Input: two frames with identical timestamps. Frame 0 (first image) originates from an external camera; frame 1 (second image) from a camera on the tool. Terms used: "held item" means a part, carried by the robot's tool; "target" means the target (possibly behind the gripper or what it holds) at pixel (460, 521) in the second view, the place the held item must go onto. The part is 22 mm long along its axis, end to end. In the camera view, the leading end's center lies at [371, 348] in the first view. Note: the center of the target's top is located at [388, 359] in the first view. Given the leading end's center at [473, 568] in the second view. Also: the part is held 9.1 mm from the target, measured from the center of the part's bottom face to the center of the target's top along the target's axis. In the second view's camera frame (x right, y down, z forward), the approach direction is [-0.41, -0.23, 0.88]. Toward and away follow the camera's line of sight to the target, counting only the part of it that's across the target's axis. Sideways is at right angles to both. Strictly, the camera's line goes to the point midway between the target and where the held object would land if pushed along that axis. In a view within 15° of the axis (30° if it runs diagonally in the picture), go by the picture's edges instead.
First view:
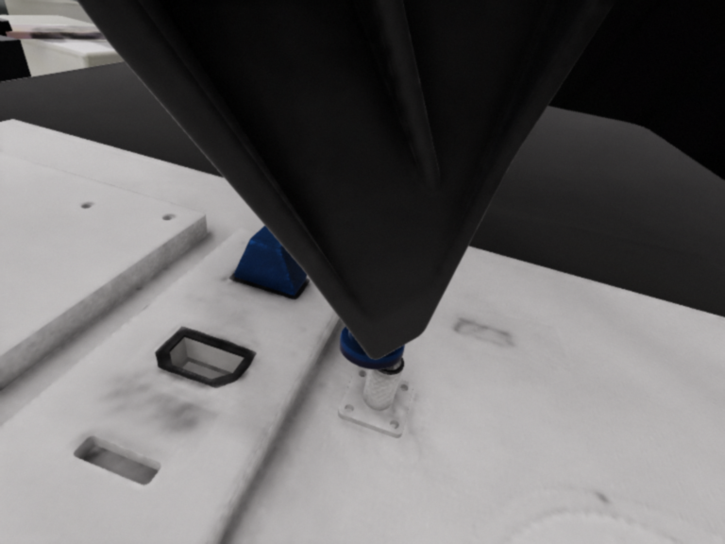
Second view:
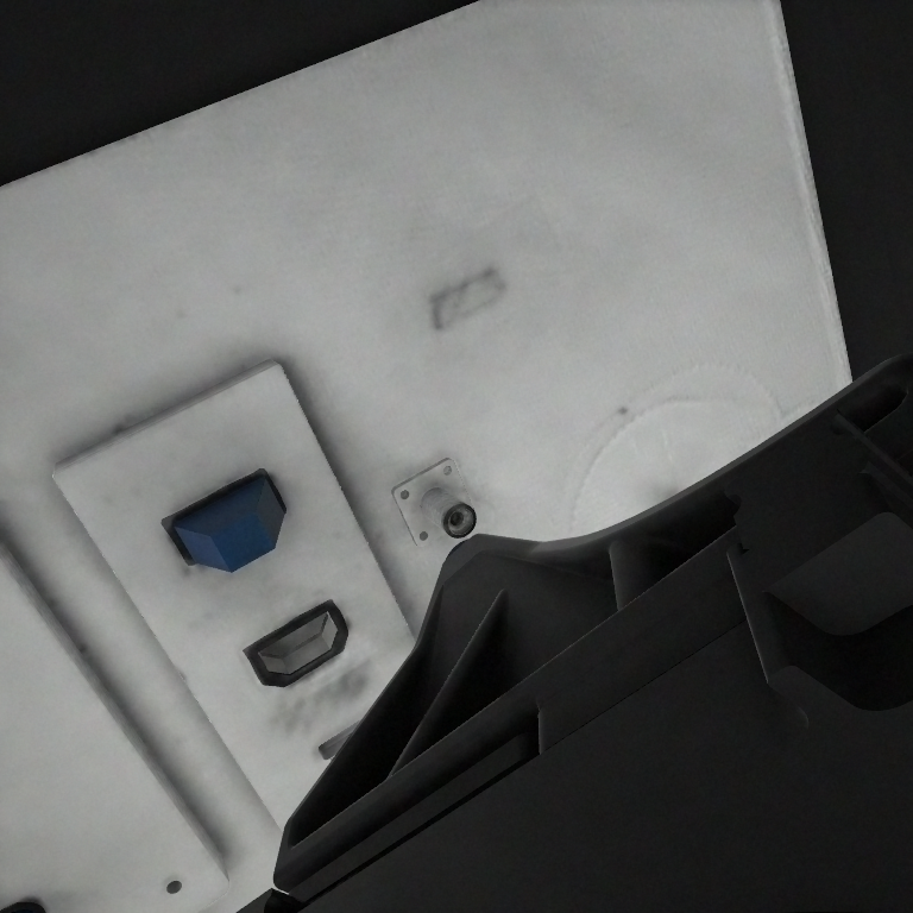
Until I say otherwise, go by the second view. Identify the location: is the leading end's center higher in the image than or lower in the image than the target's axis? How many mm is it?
Lower, 7 mm

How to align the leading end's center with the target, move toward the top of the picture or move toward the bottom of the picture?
Up

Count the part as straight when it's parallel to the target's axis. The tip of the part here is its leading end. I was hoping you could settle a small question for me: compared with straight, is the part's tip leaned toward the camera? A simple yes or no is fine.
No

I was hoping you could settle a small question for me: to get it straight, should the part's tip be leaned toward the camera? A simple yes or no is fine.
Yes

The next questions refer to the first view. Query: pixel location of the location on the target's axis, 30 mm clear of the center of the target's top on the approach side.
[415, 262]

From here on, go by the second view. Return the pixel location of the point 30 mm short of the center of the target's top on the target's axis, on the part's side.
[523, 566]

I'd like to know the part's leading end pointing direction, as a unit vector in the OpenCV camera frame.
[-0.30, -0.15, 0.94]

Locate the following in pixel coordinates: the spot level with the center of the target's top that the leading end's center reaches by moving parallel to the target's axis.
[456, 554]

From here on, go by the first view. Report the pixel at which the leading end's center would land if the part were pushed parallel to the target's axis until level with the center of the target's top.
[364, 375]

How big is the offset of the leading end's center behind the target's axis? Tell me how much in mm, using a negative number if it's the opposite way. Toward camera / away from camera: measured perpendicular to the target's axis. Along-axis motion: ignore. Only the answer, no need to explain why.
-7

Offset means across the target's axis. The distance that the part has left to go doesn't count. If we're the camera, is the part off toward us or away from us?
toward us
